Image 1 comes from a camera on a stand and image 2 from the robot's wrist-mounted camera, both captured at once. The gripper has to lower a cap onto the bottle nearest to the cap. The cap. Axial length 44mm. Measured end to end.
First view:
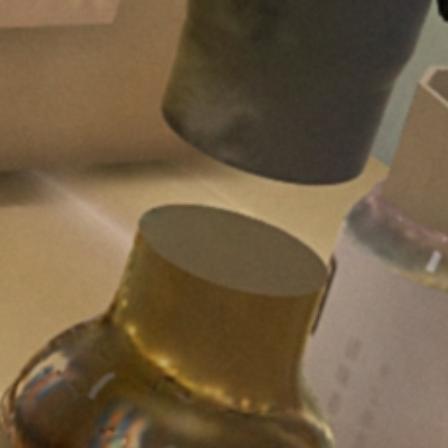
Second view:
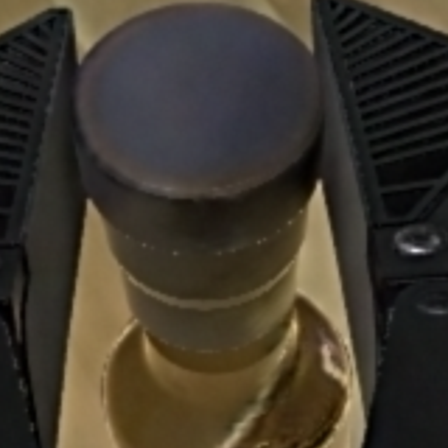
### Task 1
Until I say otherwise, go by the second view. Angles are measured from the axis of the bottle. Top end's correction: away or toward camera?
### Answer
toward

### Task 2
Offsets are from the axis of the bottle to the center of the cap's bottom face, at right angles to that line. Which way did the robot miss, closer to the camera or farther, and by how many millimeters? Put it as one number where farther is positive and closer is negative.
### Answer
-3.0 mm

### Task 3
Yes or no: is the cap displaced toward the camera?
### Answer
Yes
